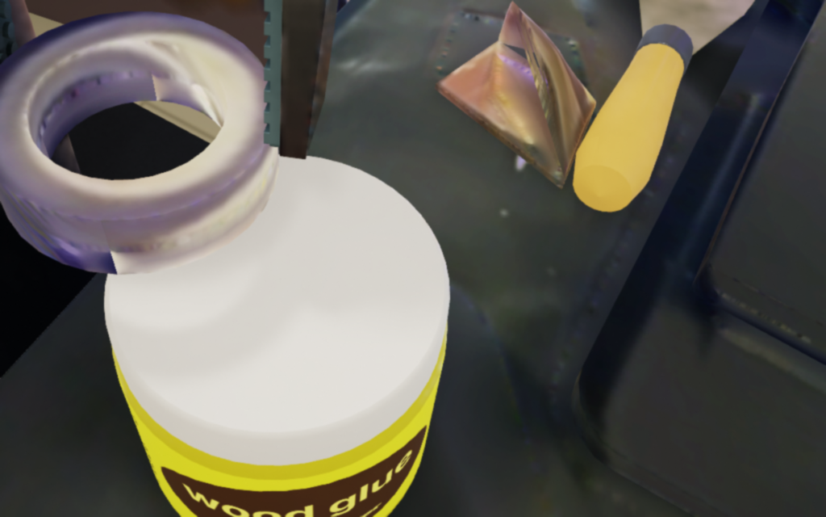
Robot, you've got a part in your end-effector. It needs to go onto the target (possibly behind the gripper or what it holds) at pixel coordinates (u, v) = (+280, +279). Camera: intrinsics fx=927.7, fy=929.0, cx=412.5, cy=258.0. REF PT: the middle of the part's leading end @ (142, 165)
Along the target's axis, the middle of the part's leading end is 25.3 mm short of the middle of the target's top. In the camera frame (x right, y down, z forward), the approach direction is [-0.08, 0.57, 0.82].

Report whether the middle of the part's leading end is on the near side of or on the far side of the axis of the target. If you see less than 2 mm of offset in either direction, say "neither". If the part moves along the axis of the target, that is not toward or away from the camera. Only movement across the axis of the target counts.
Far side
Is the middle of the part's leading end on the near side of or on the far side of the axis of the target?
Far side
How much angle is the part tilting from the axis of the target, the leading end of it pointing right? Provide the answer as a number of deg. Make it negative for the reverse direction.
-1
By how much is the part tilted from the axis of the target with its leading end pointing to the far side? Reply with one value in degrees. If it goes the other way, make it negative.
0
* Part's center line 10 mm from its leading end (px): (135, 131)
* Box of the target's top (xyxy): [104, 152, 448, 436]
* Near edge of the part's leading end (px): (154, 276)
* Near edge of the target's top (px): (310, 434)
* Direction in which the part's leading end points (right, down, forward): [-0.09, 0.58, 0.81]
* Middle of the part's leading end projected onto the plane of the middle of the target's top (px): (160, 239)
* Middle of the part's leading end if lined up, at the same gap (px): (275, 208)
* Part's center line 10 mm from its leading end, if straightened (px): (134, 131)
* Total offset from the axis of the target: 29 mm
